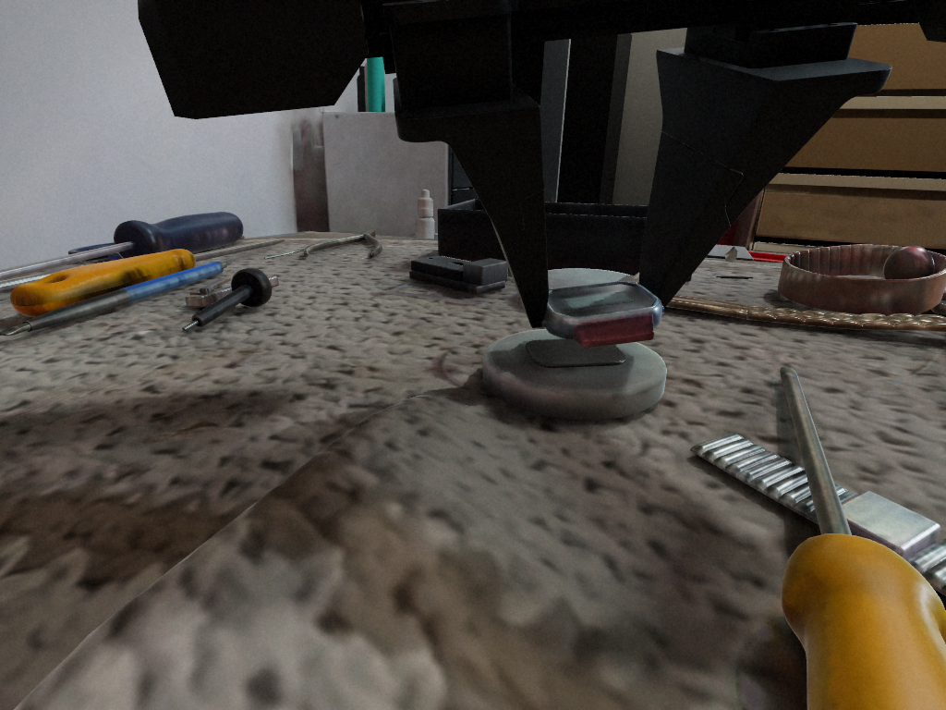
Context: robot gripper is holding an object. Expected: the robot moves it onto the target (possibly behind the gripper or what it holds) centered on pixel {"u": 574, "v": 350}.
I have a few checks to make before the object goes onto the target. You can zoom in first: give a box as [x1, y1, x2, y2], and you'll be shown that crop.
[450, 210, 700, 460]
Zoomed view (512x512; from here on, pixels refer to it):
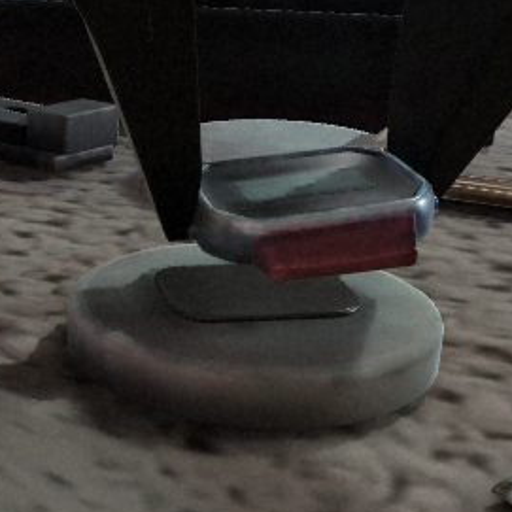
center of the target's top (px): (254, 286)
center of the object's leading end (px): (302, 225)
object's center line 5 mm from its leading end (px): (302, 195)
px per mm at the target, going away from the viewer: 2.2
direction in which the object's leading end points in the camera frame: [0.08, 0.90, 0.43]
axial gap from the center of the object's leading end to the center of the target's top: 9.1 mm
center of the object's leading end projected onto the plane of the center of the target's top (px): (297, 281)
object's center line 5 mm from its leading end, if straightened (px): (305, 194)

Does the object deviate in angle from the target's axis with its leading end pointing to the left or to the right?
right

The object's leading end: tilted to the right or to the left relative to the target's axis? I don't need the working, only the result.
right

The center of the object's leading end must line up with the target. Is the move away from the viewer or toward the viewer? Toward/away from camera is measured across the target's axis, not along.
toward

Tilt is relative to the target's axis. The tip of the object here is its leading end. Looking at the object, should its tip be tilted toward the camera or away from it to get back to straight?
toward

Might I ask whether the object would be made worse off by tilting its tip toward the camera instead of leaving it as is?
No
